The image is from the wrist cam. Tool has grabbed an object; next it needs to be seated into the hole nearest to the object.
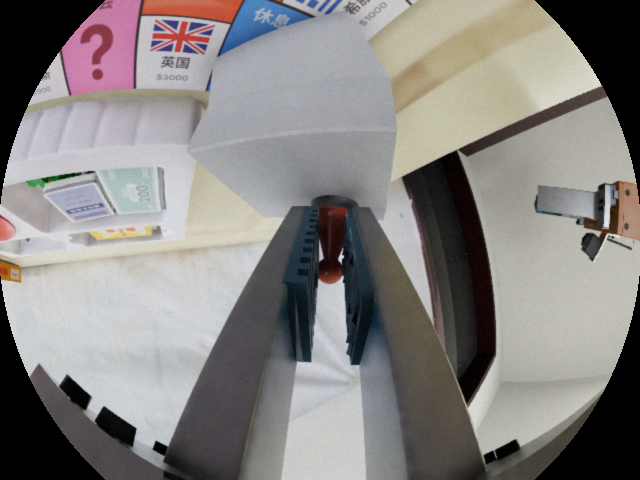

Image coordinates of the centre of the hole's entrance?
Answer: (334, 205)
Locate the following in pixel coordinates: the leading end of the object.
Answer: (334, 212)
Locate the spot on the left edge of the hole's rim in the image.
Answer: (310, 203)
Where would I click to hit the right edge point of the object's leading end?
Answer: (357, 214)
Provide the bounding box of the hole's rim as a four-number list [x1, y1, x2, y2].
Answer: [310, 194, 358, 214]
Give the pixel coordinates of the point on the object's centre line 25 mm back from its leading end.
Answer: (328, 280)
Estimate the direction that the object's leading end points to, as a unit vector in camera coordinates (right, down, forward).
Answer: [0.10, -0.98, 0.15]
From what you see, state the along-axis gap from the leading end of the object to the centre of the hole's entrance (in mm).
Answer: 4 mm
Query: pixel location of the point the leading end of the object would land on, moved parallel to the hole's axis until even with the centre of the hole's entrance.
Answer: (335, 203)
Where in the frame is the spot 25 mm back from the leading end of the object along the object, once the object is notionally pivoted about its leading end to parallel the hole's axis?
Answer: (328, 280)
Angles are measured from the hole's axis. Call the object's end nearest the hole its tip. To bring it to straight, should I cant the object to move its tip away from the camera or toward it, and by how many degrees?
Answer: Tip away from the camera, 6°
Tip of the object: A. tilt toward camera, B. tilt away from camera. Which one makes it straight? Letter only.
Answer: B
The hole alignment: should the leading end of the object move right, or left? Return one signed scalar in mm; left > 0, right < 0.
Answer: 0
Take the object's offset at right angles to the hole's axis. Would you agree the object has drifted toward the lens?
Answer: Yes
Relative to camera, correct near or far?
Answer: Far
